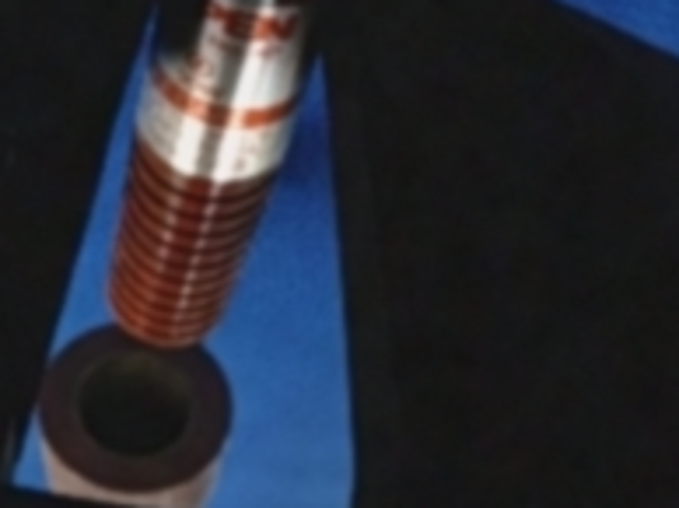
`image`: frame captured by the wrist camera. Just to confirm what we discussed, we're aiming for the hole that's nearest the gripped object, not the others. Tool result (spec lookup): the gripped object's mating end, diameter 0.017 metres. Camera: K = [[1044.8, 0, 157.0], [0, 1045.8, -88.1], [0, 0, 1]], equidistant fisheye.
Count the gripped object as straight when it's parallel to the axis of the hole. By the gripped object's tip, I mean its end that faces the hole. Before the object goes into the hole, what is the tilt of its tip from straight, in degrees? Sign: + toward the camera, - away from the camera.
+2°

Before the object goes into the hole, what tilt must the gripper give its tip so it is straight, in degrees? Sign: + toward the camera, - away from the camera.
-2°

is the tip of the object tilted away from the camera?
no

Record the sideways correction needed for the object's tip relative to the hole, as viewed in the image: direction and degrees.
Right, 5°

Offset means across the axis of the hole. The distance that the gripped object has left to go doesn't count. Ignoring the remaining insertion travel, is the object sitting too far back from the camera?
Yes.

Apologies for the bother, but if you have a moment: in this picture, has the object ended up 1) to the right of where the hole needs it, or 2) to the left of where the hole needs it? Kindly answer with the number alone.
1

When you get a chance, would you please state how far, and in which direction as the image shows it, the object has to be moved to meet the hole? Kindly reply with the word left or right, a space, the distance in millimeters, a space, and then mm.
left 3.6 mm
